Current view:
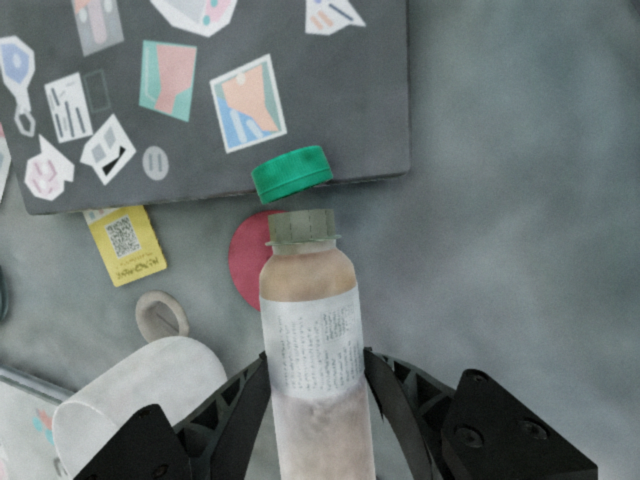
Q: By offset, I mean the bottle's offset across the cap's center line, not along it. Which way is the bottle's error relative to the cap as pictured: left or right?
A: Left

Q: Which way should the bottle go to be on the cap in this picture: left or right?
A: right

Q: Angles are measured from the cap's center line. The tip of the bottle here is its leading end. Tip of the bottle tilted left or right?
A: Right

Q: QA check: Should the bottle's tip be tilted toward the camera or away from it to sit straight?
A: The tip should be tilted 7° toward the camera.

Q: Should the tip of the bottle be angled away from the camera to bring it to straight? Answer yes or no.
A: no
